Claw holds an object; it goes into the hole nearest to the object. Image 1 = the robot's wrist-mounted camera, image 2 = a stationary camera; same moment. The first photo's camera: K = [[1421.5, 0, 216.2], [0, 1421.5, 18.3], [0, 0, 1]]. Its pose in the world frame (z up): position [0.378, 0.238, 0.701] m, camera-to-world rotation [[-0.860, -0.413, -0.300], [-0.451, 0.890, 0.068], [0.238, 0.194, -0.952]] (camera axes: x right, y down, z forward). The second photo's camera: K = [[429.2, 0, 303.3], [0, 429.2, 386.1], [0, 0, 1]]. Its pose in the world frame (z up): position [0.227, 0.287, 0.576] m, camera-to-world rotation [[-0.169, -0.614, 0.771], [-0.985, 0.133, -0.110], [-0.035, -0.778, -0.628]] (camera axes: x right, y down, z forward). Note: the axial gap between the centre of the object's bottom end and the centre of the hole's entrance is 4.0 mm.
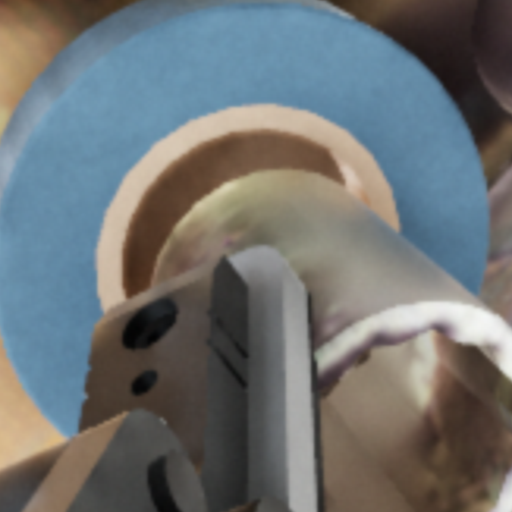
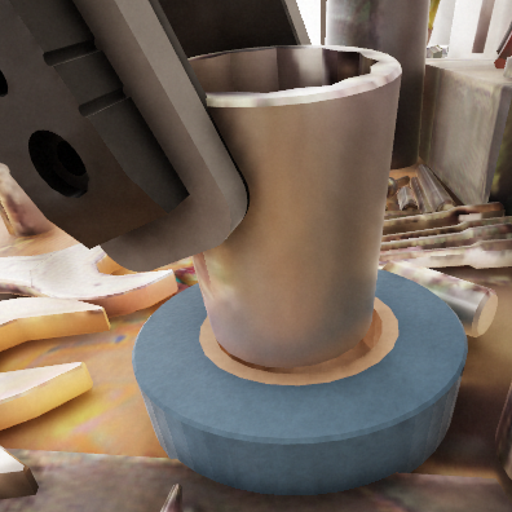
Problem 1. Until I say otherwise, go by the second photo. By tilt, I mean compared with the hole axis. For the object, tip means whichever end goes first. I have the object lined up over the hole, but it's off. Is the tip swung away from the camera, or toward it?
Away from the camera.
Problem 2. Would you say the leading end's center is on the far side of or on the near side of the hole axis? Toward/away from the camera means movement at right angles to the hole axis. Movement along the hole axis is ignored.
Near side
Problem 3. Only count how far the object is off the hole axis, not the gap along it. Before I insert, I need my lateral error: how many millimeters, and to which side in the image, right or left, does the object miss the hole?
1 mm, left
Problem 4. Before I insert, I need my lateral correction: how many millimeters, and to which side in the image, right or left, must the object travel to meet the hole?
1 mm, right
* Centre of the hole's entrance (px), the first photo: (251, 257)
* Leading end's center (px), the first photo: (268, 284)
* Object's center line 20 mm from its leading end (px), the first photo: (329, 359)
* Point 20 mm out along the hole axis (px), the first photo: (296, 316)
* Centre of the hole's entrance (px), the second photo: (298, 323)
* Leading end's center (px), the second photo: (291, 312)
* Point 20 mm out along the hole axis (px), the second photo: (294, 228)
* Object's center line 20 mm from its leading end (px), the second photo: (283, 215)
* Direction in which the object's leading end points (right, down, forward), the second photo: [0.04, 0.69, 0.72]
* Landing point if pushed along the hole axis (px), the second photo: (292, 329)
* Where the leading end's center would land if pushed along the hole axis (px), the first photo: (259, 273)
